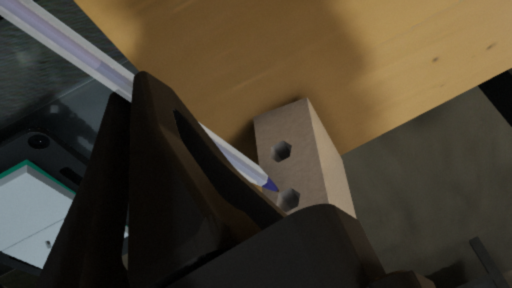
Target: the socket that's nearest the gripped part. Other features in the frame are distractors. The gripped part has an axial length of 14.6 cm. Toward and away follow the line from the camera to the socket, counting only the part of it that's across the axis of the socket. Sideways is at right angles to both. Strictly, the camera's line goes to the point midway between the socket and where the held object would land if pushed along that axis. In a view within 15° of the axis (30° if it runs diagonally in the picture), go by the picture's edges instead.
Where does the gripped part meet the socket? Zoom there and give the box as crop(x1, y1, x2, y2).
crop(210, 130, 310, 230)
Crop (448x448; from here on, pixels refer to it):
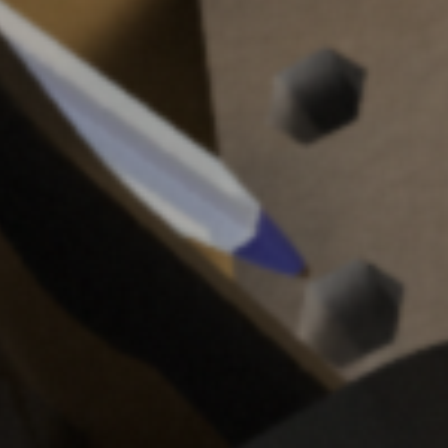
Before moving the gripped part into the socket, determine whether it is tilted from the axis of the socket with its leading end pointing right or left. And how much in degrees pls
right, 10°
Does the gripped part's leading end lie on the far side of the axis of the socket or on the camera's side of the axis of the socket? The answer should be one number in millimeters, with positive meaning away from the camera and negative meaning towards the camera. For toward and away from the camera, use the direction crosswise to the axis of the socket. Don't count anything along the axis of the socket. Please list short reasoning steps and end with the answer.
Leading end at (306, 273), socket at (350, 312)
Gap along the axis ≈ 4.3 mm
Pushed straight in, it lands at (323, 294)
Its miss has a component of 30.8 px away from the camera
Scale that way ≈ 8.79 px/mm
Offset = 30.8 / 8.79 = 3.5 mm
So: +3.5
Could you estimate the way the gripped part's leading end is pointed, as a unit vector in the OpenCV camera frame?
[0.53, 0.41, 0.74]
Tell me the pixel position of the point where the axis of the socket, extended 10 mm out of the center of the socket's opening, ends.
(310, 263)
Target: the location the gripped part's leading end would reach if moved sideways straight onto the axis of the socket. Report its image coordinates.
(333, 291)
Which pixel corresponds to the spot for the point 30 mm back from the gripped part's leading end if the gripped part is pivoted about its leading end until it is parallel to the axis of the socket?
(172, 109)
